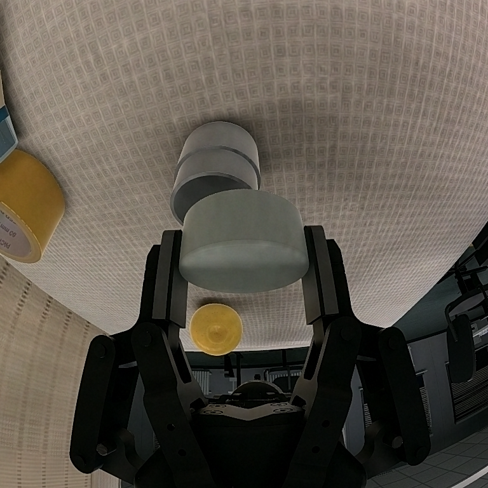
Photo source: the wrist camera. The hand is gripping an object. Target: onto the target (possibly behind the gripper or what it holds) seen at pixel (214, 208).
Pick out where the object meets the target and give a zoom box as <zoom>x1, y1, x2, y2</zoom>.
<zoom>100, 30, 390, 320</zoom>
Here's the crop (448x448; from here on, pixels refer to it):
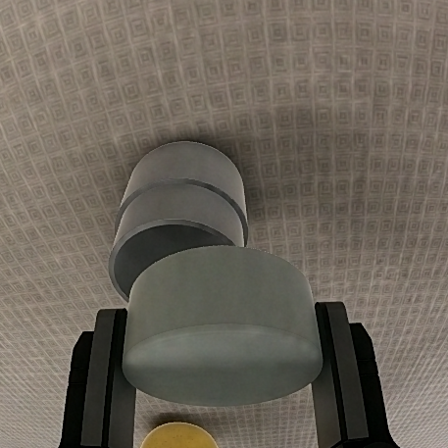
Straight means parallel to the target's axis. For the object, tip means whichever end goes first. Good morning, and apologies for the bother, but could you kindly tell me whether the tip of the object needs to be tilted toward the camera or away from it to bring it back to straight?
Away
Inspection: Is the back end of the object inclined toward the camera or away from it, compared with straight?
The back end is inclined 8.9° away from the camera.
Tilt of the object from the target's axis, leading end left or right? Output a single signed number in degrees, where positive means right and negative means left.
-1.3
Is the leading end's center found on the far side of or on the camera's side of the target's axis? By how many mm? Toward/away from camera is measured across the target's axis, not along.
5.1 mm to the camera's side
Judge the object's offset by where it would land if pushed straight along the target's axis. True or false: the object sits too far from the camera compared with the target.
False
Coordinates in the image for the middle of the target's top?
(176, 276)
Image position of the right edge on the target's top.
(246, 279)
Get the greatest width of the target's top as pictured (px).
138
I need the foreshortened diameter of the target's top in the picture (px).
99
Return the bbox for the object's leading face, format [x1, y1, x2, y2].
[129, 245, 311, 345]
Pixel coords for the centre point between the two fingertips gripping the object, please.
(222, 332)
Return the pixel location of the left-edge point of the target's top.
(108, 274)
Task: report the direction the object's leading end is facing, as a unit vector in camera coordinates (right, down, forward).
[-0.02, -0.88, 0.48]
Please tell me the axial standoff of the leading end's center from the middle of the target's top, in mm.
16.5
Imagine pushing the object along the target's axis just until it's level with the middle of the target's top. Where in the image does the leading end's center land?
(220, 266)
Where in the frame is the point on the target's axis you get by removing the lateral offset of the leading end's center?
(172, 315)
